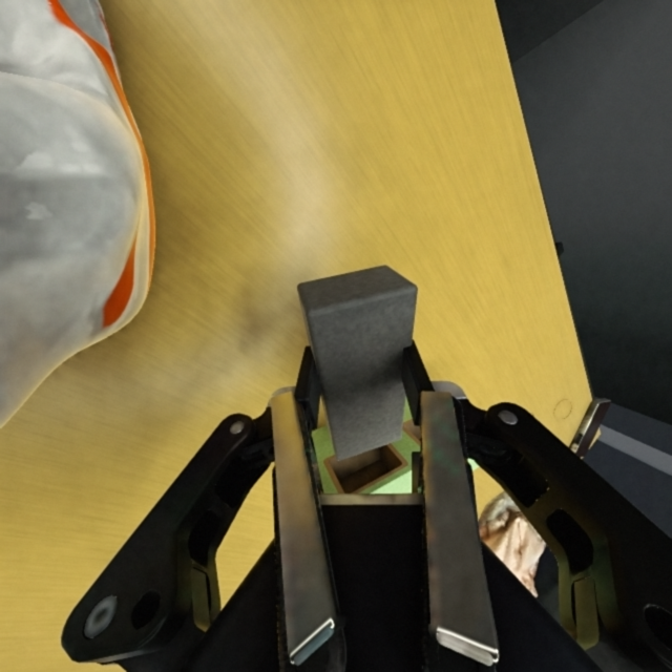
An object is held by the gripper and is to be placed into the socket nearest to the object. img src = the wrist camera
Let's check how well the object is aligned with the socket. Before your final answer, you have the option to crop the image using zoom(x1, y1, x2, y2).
zoom(190, 210, 580, 600)
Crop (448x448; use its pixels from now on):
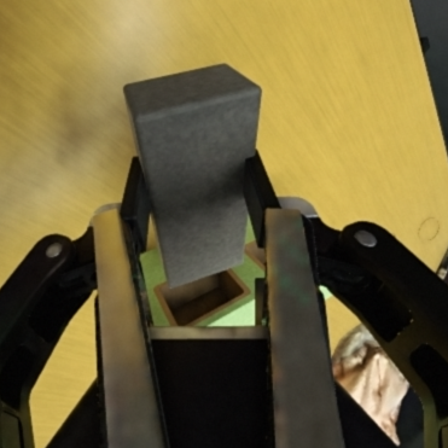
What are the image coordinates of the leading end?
(198, 255)
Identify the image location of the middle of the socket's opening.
(200, 290)
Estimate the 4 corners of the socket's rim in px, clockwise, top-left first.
(158, 288), (217, 260), (245, 292), (179, 328)
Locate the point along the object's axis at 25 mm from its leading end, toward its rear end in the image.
(196, 231)
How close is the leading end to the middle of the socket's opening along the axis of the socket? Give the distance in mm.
29 mm
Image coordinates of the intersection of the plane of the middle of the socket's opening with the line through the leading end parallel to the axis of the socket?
(201, 286)
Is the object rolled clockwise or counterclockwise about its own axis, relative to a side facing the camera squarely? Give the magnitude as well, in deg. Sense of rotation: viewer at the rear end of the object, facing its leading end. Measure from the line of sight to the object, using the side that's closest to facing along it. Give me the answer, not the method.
Counterclockwise, 16°
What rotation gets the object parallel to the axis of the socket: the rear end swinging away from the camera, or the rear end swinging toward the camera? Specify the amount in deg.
Away, 15°
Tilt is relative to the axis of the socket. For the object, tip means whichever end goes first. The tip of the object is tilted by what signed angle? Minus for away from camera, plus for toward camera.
-15°
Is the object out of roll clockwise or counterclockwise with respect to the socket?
Clockwise
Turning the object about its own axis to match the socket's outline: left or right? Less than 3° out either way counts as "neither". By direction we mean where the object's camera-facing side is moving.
Right
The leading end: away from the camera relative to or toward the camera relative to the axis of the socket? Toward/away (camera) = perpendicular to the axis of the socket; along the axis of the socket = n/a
Away
